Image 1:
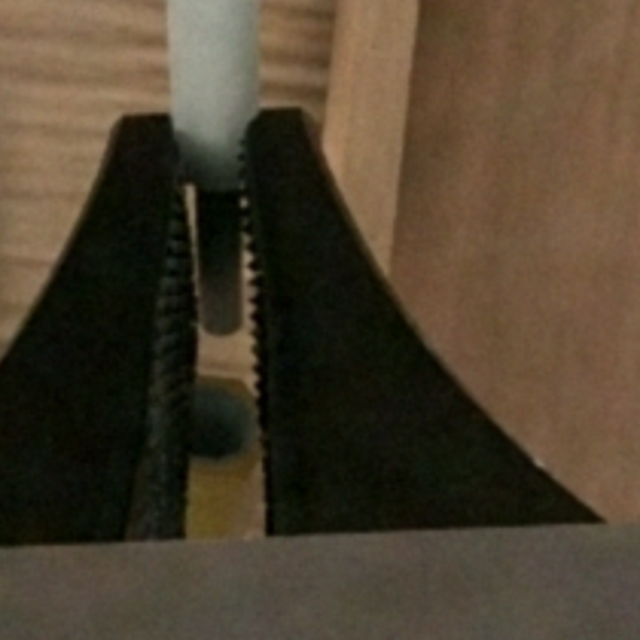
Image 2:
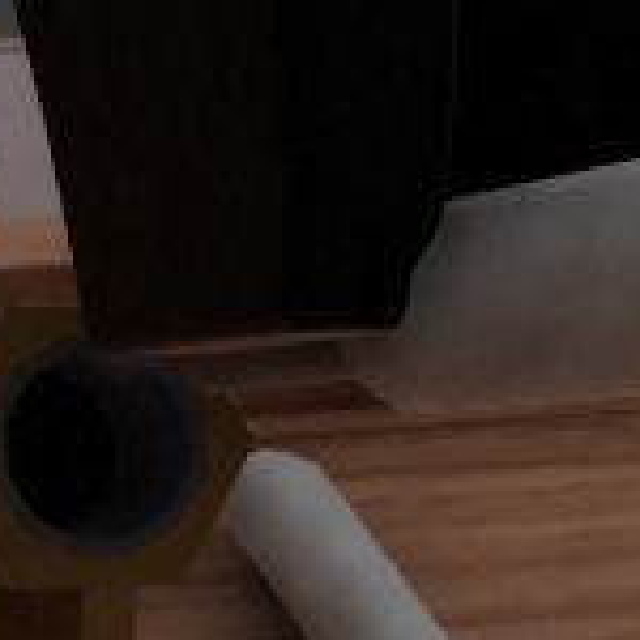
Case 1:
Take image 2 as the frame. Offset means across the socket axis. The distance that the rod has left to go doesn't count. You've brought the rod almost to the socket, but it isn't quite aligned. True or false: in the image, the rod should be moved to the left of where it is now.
True

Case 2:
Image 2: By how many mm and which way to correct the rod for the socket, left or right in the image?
2 mm left

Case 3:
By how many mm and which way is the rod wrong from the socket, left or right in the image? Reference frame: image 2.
2 mm right

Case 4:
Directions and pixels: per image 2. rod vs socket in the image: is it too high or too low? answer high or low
high

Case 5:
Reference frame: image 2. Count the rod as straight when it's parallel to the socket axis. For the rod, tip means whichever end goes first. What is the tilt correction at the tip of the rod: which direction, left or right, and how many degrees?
Right, 12°
